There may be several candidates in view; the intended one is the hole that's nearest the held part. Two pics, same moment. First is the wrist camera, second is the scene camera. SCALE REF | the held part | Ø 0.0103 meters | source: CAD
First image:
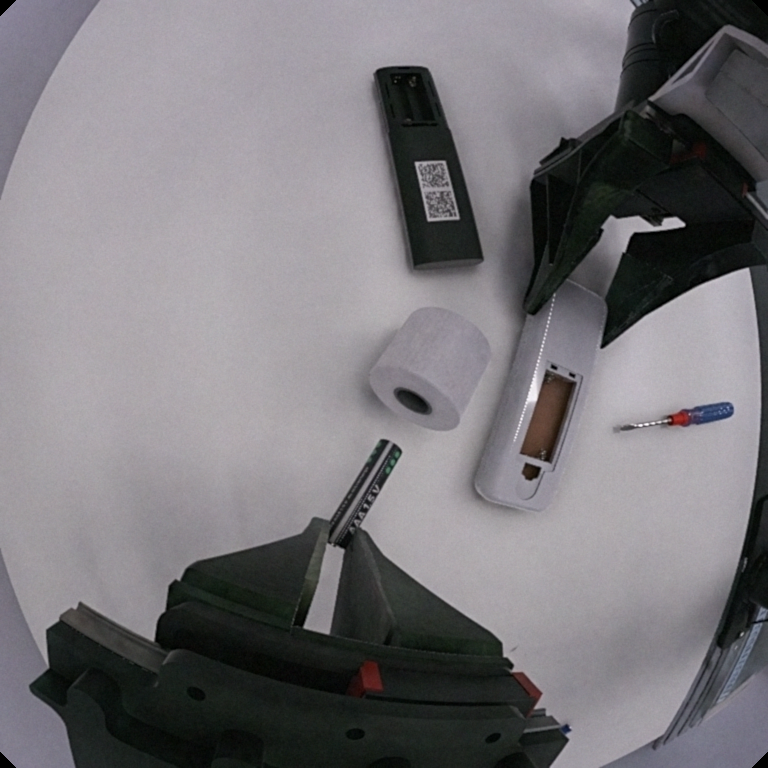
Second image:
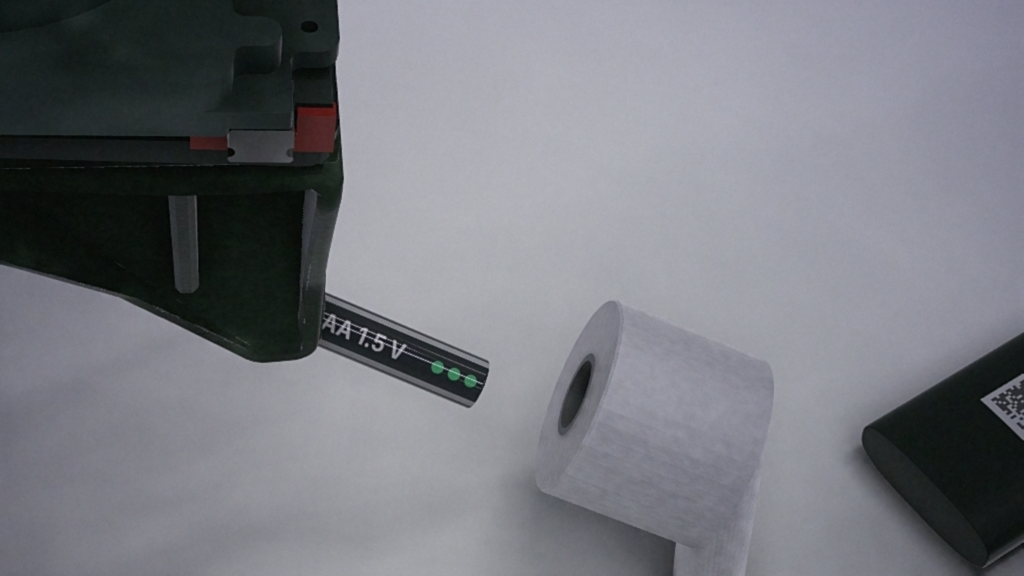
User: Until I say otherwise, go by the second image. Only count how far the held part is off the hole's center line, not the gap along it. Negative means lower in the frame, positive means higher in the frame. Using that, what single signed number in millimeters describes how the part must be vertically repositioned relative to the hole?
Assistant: +5.2 mm
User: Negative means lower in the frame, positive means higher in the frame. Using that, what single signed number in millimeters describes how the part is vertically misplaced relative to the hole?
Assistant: -5.2 mm
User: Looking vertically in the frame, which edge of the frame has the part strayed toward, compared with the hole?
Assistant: The bottom edge
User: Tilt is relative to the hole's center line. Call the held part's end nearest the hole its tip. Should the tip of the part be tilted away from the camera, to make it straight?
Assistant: No
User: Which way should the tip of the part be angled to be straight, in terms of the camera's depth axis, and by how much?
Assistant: Toward the camera, 2.6°
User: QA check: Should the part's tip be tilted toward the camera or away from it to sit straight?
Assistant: The tip should be tilted 2.6° toward the camera.
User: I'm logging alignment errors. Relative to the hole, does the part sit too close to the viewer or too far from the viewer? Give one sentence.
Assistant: It sits too far from the viewer.
